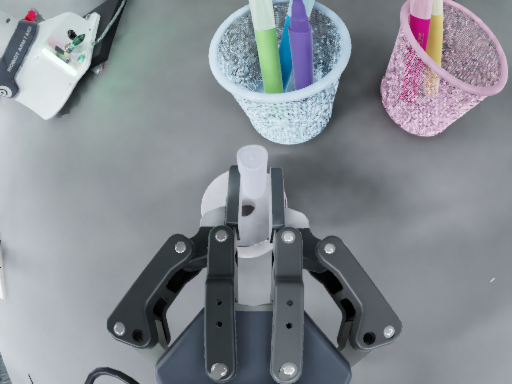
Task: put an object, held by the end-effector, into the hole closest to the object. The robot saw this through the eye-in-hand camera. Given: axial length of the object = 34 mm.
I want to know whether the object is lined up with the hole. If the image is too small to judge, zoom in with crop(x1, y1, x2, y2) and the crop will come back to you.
crop(200, 130, 300, 230)
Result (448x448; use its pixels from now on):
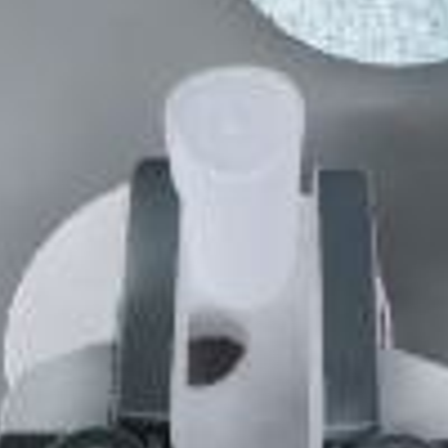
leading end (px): (239, 257)
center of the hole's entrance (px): (195, 332)
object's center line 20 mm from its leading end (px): (237, 182)
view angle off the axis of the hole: 24°
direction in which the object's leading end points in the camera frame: [0.01, 0.43, 0.90]
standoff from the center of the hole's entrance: 20.7 mm
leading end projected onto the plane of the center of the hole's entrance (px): (246, 319)
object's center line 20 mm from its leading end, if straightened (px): (232, 180)
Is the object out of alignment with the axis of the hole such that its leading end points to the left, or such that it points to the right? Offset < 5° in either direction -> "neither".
neither
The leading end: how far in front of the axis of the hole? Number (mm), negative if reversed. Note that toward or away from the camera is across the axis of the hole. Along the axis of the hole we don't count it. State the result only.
-0.9
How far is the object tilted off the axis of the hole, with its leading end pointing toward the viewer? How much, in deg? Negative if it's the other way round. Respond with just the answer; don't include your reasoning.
-1
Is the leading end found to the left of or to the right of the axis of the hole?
right
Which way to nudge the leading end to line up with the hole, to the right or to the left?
left
